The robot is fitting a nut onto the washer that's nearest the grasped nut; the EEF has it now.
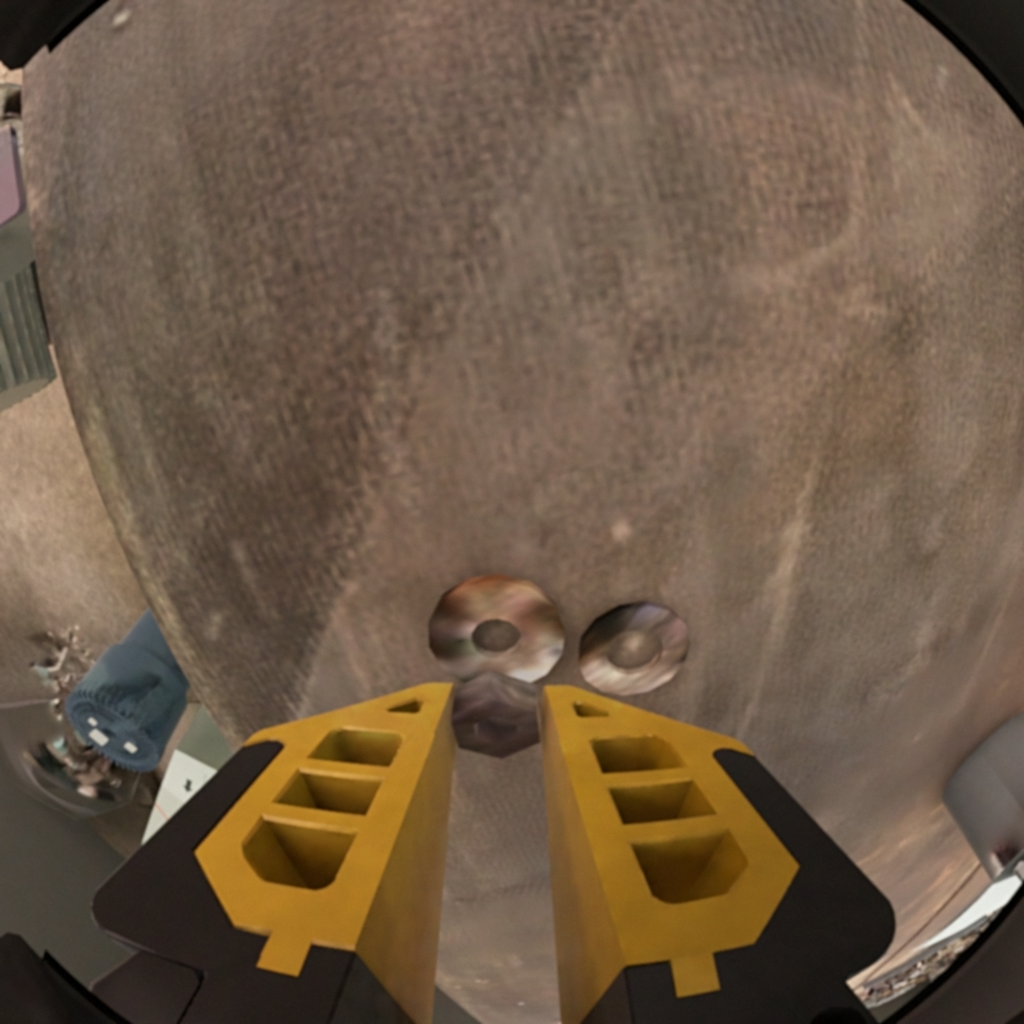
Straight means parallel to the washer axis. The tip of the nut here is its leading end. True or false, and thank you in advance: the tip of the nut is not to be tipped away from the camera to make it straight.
False
